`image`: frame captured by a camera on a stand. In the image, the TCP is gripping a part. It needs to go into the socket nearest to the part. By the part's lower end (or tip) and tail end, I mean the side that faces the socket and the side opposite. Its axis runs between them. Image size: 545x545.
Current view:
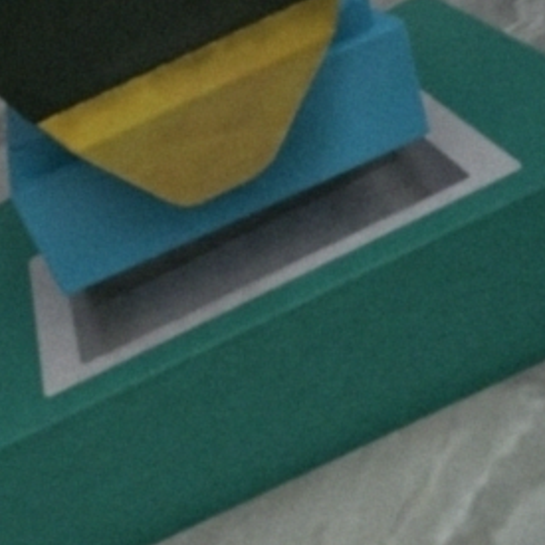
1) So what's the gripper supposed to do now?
Swing the part's tail end 3° left and 4° toward the camera, pivoting on its lower end. Move the part 6.0 mm toward the camera. Then push it straight in.

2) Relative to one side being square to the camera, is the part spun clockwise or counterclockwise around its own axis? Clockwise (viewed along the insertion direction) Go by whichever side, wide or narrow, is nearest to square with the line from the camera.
Counterclockwise

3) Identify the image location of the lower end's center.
(222, 178)

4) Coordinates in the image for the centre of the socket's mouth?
(242, 219)

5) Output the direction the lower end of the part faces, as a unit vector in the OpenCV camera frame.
[0.36, 0.80, 0.48]

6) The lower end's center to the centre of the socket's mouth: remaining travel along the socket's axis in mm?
5.7 mm

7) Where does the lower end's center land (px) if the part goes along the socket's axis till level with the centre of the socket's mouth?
(233, 203)

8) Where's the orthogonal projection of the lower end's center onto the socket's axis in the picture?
(231, 193)
